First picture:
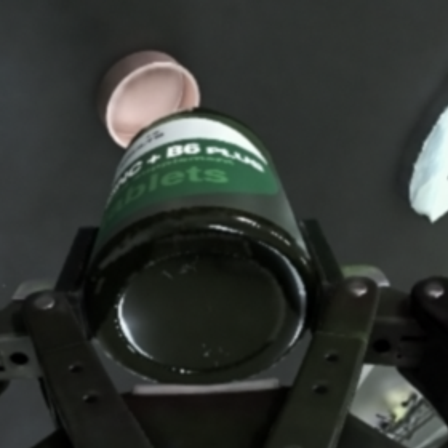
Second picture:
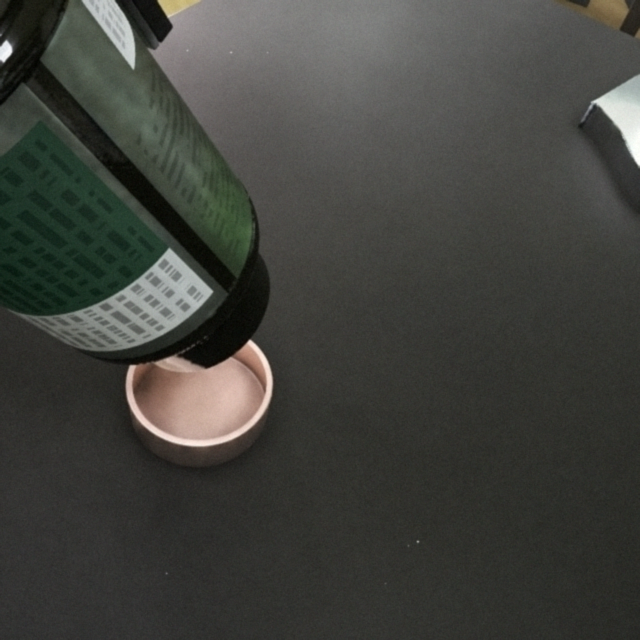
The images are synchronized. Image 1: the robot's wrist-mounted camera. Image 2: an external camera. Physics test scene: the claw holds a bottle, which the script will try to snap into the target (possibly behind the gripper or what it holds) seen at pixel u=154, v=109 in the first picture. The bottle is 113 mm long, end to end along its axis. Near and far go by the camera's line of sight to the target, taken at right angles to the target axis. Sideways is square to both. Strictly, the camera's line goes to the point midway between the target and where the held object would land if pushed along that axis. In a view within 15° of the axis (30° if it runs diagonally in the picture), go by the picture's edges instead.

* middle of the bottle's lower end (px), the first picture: (194, 156)
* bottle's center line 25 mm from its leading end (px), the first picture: (195, 179)
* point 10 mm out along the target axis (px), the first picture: (162, 118)
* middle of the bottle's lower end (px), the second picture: (199, 300)
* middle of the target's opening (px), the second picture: (200, 380)
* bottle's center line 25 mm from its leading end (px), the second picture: (158, 262)
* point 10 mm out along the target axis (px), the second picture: (200, 365)
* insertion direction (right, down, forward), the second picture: [-0.14, 0.61, 0.78]
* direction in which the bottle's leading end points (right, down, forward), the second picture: [0.30, 0.40, 0.87]
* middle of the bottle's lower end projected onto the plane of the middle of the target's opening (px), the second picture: (199, 381)
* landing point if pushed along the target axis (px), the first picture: (153, 109)

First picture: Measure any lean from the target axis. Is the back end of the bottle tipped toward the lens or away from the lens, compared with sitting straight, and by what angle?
Toward the lens, 25°

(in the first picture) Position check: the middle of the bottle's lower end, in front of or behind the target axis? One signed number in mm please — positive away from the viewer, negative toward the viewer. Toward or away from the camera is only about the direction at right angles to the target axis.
0

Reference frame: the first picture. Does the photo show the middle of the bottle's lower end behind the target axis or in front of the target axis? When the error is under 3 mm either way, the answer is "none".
none

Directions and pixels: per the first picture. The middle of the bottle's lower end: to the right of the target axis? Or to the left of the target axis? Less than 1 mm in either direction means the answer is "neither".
neither

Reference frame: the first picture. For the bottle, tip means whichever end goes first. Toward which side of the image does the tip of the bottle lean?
Right

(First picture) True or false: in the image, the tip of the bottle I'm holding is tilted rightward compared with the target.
True
